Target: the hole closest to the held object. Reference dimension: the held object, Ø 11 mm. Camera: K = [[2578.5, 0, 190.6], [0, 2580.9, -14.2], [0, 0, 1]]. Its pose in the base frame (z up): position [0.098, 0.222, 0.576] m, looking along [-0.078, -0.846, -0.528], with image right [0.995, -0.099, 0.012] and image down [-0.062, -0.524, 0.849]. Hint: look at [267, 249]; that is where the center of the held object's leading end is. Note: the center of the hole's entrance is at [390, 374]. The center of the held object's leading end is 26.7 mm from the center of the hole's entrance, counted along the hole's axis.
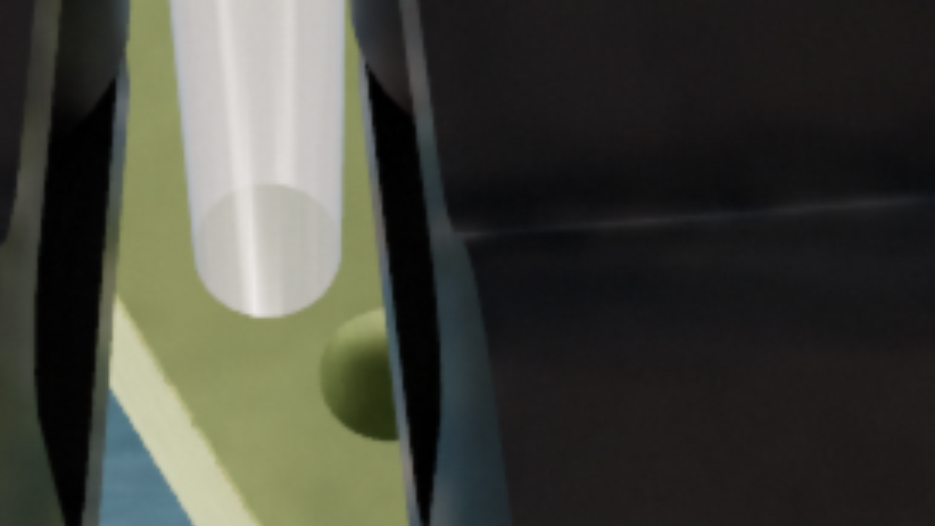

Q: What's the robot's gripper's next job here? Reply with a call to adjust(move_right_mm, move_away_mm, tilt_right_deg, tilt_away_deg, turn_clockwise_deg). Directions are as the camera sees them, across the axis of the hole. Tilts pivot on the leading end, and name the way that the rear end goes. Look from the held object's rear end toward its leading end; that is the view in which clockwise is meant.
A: adjust(8.4, 0.2, -3, 1, 0)
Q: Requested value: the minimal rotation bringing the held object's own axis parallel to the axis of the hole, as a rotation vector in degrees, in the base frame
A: [0, 0, 3]
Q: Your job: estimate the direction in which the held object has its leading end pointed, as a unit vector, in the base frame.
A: [-0.06, -1.00, -0.01]
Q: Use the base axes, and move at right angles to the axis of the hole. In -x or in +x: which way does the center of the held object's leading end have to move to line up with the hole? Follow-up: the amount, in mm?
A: +x, 8.3 mm
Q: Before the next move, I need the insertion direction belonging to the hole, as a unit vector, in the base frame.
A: [0.00, -1.00, 0.00]
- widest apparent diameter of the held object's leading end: 148 px
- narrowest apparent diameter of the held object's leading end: 133 px
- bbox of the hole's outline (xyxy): [319, 309, 461, 440]
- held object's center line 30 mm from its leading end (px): [259, 49]
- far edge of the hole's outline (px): [381, 309]
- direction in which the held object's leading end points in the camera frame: [0.04, 0.52, 0.85]
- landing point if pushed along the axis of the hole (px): [291, 388]
